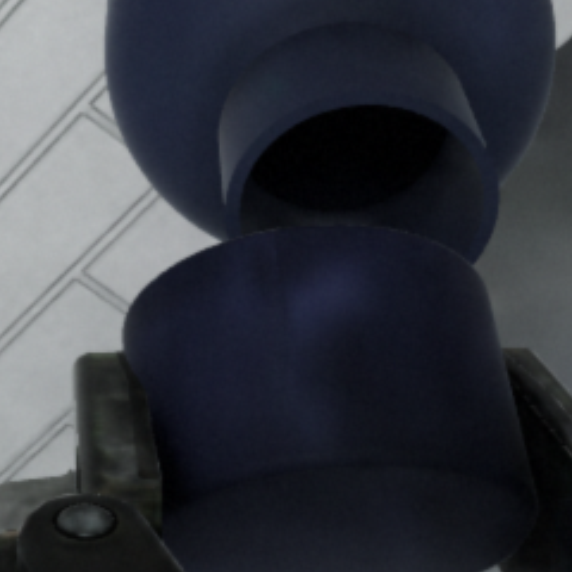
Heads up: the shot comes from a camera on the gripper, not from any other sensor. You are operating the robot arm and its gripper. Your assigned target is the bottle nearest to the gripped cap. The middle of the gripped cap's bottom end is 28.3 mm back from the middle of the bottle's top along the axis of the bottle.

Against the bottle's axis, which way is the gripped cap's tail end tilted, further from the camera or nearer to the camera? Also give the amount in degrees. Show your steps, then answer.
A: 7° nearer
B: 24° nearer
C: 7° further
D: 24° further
If it were straight, the gripped cap would be seen about 37° from end-on
It's seen about 61° from end-on
Its tail end leans 61 - 37 = 24° further from the camera, so its leading end points nearer to the camera
Final answer: D

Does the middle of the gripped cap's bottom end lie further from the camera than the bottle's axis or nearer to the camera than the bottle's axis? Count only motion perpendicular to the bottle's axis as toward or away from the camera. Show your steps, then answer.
Leading end at (301, 319), bottle at (360, 210)
Gap along the axis ≈ 28.3 mm
Pushed straight on, it lands at (282, 193)
Its miss has a component of 30.7 px nearer to the camera
Scale that way ≈ 6.21 px/mm
Offset = 30.7 / 6.21 = 4.9 mm
Final answer: Nearer

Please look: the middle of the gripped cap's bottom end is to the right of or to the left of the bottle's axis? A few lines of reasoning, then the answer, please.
Leading end at (301, 319), bottle at (360, 210)
Gap along the axis ≈ 28.3 mm
Pushed straight on, it lands at (282, 193)
Its miss has a component of 73.3 px to the left
Scale that way ≈ 7.53 px/mm
Offset = 73.3 / 7.53 = 9.7 mm
Final answer: Left
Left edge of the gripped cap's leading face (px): (125, 344)
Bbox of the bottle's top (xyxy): [225, 93, 499, 317]
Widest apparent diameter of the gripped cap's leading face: 366 px
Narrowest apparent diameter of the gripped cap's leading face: 179 px
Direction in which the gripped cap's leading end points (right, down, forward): [-0.01, -0.80, 0.59]
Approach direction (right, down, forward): [0.08, -0.51, 0.86]
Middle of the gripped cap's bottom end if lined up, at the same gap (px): (390, 339)
